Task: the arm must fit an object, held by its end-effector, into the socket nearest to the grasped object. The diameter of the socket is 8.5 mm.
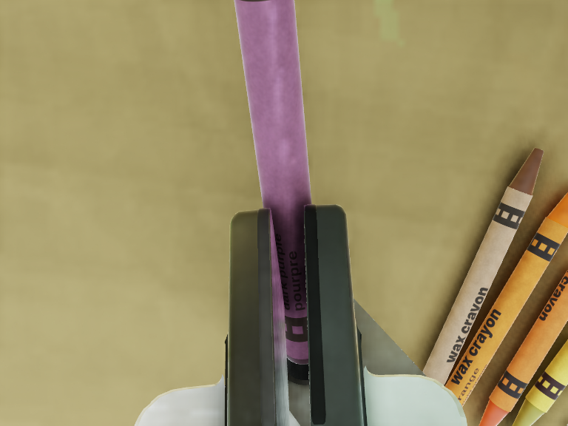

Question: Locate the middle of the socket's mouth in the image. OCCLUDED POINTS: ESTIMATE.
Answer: x=305, y=360
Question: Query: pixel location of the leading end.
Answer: x=303, y=350
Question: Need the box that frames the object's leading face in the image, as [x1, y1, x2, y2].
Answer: [284, 336, 323, 365]
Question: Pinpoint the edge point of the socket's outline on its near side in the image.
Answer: x=307, y=380
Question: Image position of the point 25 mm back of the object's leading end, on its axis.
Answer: x=292, y=249
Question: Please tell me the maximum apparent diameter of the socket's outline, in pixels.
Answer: 44
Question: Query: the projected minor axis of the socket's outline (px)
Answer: 39
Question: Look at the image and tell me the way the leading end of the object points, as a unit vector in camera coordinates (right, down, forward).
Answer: [0.10, 0.81, 0.58]
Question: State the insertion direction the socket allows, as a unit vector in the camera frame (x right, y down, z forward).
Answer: [0.07, 0.69, 0.72]
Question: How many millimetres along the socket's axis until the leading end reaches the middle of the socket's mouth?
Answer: 2.8 mm
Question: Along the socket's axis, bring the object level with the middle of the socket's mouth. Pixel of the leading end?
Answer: x=304, y=358
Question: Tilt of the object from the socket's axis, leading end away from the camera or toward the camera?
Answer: toward
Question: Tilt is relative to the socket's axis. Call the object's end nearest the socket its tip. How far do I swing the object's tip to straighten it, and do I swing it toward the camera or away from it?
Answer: 11°, away from the camera
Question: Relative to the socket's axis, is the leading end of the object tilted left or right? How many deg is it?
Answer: 1 degree right
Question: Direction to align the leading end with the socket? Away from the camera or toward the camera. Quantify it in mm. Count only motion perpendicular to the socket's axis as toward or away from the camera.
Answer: 0.4 mm toward
